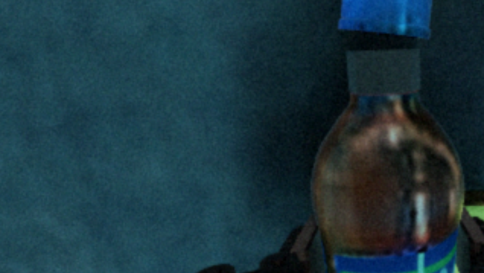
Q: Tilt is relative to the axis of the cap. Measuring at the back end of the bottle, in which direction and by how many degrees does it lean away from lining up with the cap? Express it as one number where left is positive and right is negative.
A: -7°
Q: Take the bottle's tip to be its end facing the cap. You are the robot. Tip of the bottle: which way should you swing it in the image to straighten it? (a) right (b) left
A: a
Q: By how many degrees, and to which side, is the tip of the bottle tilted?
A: 7° to the left
